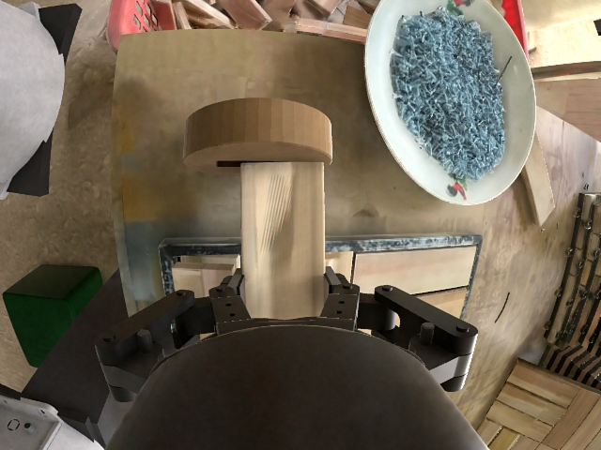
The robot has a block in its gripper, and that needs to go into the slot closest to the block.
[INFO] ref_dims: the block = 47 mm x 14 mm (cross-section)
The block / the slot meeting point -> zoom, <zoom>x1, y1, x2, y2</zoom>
<zoom>190, 110, 420, 340</zoom>
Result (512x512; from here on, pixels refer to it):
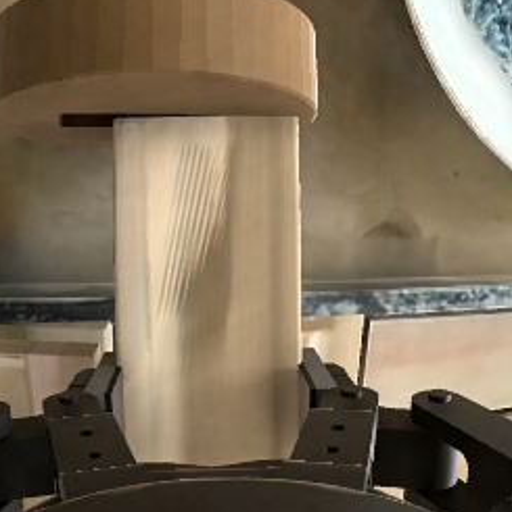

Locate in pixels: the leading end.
x=205, y=120

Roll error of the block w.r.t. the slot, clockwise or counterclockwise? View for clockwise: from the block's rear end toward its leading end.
counterclockwise

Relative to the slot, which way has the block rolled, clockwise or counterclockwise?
counterclockwise

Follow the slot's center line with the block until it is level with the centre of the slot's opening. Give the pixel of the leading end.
x=205, y=120

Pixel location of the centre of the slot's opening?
x=151, y=120

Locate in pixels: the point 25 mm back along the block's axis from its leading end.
x=206, y=215

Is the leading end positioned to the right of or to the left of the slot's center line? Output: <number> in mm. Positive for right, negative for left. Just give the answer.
14

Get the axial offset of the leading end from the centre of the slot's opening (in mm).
0

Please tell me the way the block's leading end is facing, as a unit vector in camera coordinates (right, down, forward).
[-0.02, -1.00, -0.01]

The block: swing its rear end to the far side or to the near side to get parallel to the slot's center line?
near side

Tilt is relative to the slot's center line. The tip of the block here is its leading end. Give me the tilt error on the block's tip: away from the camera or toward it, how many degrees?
Toward the camera, 2°
